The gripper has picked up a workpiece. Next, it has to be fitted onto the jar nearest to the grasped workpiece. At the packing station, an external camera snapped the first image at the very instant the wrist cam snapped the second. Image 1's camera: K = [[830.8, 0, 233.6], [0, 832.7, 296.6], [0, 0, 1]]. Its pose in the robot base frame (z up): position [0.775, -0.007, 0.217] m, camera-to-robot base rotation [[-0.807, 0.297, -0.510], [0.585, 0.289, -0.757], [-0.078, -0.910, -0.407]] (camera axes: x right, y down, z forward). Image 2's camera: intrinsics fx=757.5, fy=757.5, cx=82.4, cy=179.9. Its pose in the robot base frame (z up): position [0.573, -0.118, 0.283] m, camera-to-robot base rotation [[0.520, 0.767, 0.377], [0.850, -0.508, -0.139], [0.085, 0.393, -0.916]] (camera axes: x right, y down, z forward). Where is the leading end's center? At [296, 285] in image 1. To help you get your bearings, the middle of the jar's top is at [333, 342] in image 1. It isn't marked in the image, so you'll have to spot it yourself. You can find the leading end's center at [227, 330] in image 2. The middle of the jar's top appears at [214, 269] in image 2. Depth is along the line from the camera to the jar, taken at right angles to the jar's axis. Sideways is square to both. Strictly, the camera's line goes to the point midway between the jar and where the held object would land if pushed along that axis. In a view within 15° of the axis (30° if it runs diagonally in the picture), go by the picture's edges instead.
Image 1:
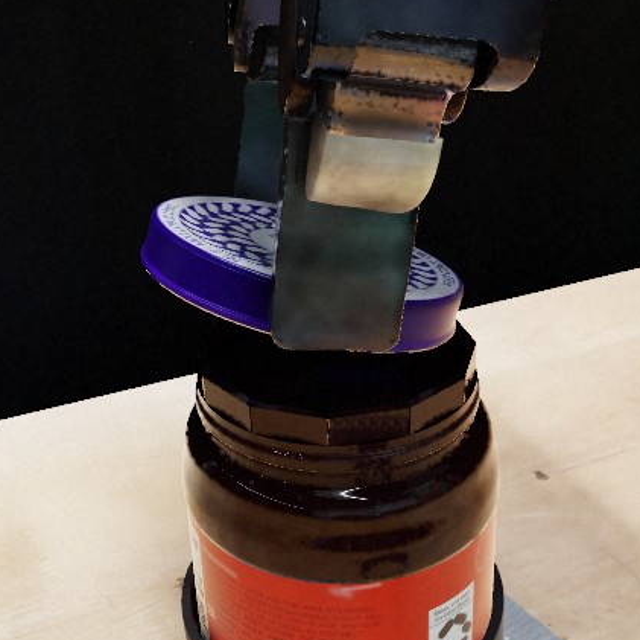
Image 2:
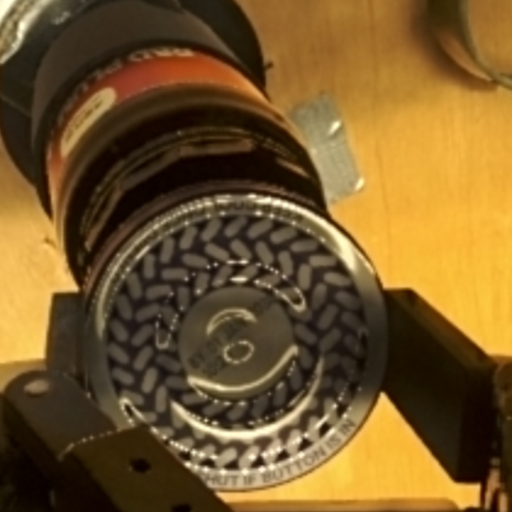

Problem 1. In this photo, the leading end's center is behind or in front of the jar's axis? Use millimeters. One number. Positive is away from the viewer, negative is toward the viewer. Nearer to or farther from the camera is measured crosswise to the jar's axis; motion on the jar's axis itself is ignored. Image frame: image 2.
+6

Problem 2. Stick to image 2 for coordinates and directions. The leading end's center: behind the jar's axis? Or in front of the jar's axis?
behind

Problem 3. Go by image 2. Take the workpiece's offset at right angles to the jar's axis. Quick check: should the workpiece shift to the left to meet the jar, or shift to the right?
It should shift to the right.

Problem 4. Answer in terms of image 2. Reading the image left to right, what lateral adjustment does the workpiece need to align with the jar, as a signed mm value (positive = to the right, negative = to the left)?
+3 mm

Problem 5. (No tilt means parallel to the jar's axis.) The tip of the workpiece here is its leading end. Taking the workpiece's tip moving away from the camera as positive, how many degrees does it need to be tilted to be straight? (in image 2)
-17°

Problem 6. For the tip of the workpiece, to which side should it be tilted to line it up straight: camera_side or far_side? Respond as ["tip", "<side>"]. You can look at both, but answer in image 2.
["tip", "camera_side"]
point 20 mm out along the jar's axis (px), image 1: [330, 256]
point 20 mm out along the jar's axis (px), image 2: [238, 318]
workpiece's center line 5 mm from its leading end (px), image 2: [232, 338]
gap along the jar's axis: 14 mm
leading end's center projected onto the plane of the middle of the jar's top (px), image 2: [212, 296]
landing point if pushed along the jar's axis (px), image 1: [300, 346]

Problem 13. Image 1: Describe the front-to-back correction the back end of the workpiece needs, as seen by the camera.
Leaning toward the camera

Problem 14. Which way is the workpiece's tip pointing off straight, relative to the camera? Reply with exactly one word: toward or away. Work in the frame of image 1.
toward

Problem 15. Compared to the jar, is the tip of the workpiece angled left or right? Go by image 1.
Left.

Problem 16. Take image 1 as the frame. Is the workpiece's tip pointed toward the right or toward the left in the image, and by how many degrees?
Toward the left, 16°
